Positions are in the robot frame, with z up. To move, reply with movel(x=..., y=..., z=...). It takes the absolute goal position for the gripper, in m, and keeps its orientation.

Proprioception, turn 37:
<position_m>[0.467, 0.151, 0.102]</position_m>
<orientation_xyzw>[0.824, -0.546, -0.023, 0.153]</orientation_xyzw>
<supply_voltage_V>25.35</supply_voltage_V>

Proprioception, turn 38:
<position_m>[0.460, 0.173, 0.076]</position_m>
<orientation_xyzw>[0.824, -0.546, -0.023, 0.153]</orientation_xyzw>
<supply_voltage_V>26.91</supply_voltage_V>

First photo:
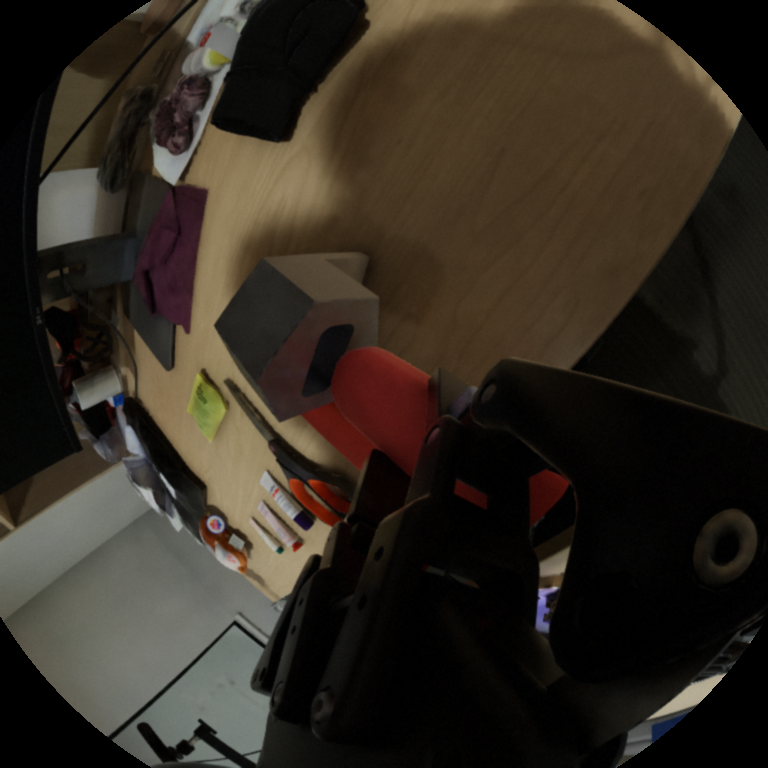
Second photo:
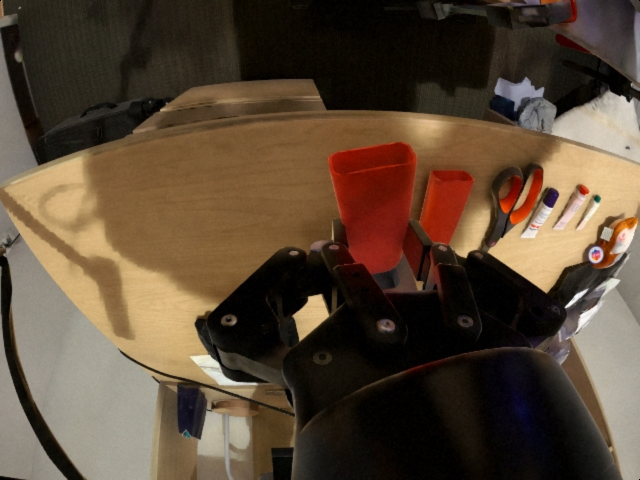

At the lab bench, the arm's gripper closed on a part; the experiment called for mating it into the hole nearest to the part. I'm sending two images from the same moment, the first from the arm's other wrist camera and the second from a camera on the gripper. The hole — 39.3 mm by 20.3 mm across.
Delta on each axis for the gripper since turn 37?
[-0.007, 0.022, -0.026]
